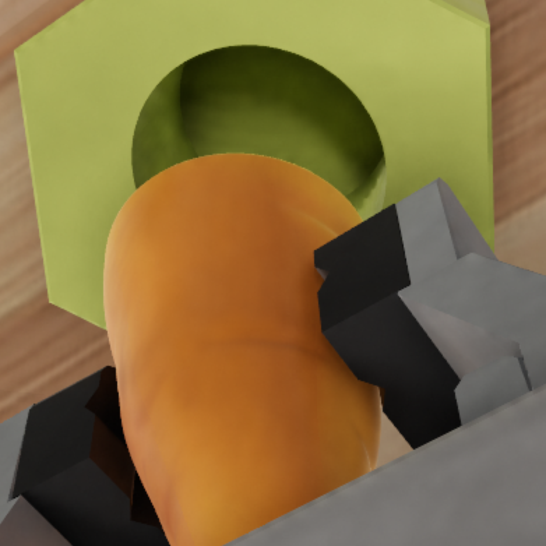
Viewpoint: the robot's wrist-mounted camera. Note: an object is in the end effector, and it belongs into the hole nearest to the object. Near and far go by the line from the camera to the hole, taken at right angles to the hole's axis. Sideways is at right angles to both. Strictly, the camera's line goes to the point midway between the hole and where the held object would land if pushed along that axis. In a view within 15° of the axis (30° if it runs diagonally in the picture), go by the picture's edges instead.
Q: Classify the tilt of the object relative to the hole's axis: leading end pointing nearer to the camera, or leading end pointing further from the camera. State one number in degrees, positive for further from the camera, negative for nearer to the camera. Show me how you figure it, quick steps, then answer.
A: Leading end at (239, 268)
30 mm back along its center line: (244, 437)
If it were straight, that would be at (197, 379)
The difference has a component of 40.8 px further from the camera
At about 9.26 px/mm, that's 40.8 / 9.26 = 4.4 mm
Its tail end leans asin(4.4 / 30) = 8° that way, so its leading end points nearer to the camera
Answer: -8
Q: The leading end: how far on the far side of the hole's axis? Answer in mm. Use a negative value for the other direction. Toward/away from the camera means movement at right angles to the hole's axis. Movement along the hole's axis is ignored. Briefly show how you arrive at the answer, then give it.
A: Leading end at (239, 268), hole at (256, 172)
Gap along the axis ≈ 14.1 mm
Pushed straight in, it lands at (254, 229)
Its miss has a component of 53.3 px further from the camera
Scale that way ≈ 7.57 px/mm
Offset = 53.3 / 7.57 = 7.0 mm
Answer: +7.0
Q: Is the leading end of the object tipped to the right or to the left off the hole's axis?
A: Left
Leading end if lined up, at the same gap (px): (241, 207)
